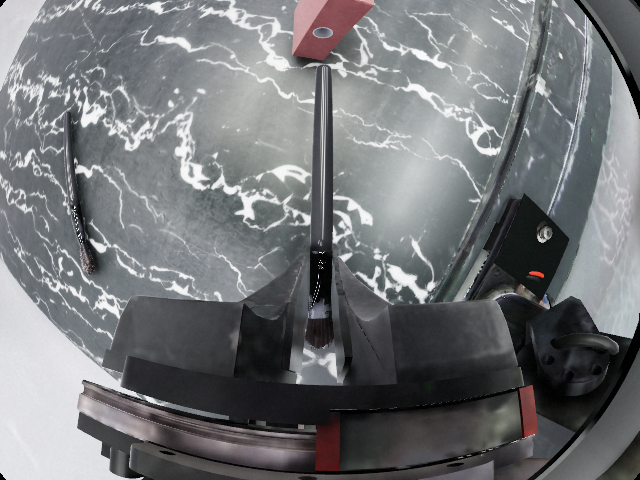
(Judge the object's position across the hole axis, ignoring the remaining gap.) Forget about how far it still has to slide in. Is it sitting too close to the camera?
Yes

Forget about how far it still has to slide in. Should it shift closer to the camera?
No

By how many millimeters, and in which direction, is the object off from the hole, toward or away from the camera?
5 mm toward the camera
